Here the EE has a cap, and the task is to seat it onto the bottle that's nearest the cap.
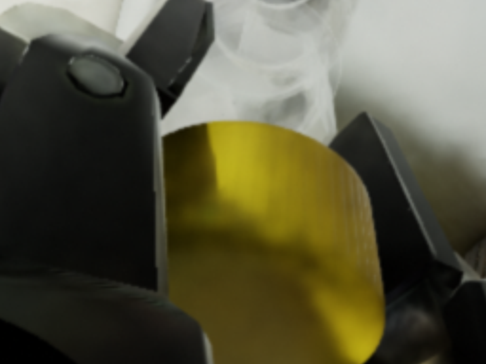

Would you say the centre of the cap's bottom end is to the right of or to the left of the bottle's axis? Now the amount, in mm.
1.8 mm right
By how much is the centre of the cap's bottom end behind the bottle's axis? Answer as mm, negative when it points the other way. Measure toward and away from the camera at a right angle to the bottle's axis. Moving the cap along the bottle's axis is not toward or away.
4.1
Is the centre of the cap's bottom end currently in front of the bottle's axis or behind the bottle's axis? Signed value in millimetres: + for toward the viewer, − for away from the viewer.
-4.1
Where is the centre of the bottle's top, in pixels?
(243, 130)
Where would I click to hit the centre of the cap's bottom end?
(243, 216)
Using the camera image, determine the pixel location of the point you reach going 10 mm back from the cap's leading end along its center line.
(236, 278)
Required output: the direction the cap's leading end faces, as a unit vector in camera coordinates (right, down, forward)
[0.09, -0.61, 0.79]
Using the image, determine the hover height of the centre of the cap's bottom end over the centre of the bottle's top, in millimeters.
14.1
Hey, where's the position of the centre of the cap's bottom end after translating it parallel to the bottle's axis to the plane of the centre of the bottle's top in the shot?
(251, 151)
